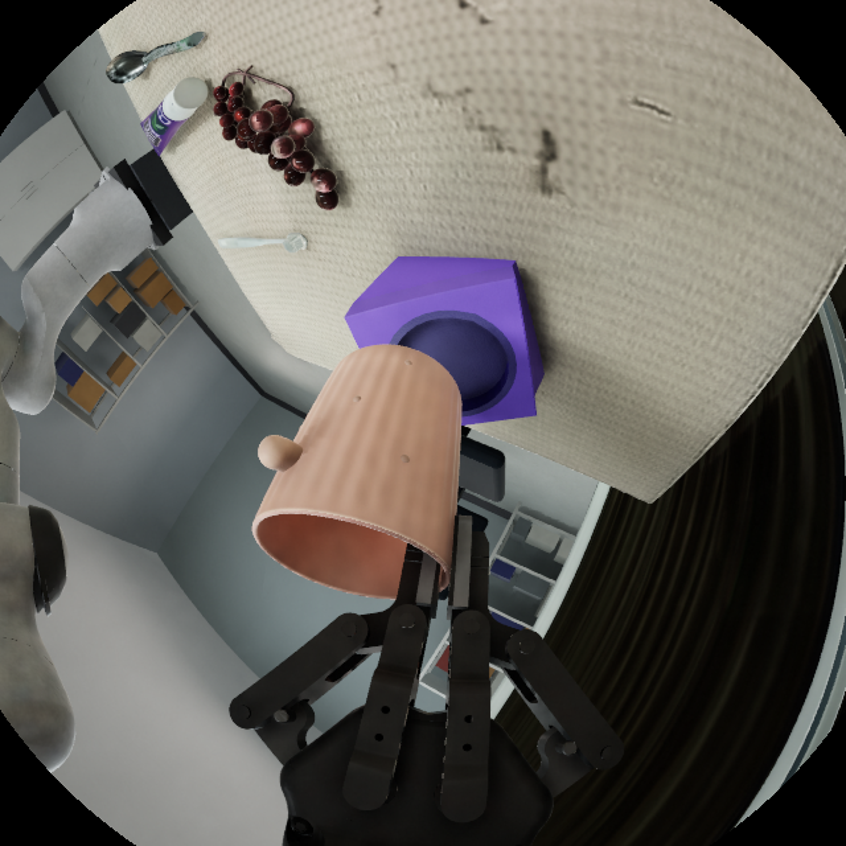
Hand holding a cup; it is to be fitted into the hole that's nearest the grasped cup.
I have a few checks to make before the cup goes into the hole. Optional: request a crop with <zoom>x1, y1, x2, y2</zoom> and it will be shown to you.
<zoom>150, 160, 640, 650</zoom>
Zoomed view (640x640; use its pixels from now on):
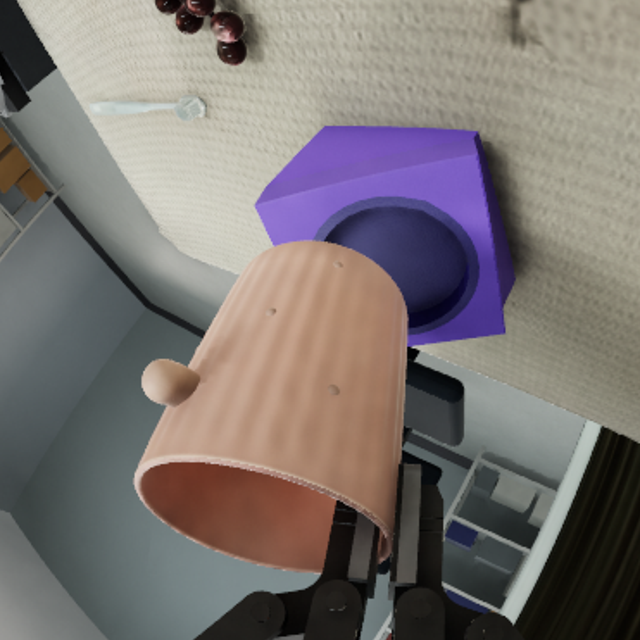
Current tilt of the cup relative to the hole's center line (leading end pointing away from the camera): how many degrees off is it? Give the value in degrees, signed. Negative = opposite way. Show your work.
If it were straight, the cup would be seen about 43° from end-on
It's seen about 42° from end-on
Its tail end leans 43 - 42 = 1° nearer to the camera, so its leading end points further from the camera
Final answer: 1
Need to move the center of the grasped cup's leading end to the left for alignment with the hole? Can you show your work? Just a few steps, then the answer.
Leading end at (319, 313), hole at (392, 273)
Gap along the axis ≈ 52.4 mm
Pushed straight in, it lands at (338, 246)
Its miss has a component of 57.9 px to the left
Scale that way ≈ 1.94 px/mm
Offset = 57.9 / 1.94 = 29.8 mm
Final answer: no
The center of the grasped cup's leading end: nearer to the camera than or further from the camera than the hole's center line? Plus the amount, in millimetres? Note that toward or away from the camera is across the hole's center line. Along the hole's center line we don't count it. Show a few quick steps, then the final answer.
Leading end at (319, 313), hole at (392, 273)
Gap along the axis ≈ 52.4 mm
Pushed straight in, it lands at (338, 246)
Its miss has a component of 16.1 px nearer to the camera
Scale that way ≈ 1.58 px/mm
Offset = 16.1 / 1.58 = 10.2 mm
Final answer: 10.2 mm nearer
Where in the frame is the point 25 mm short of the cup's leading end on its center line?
(307, 355)
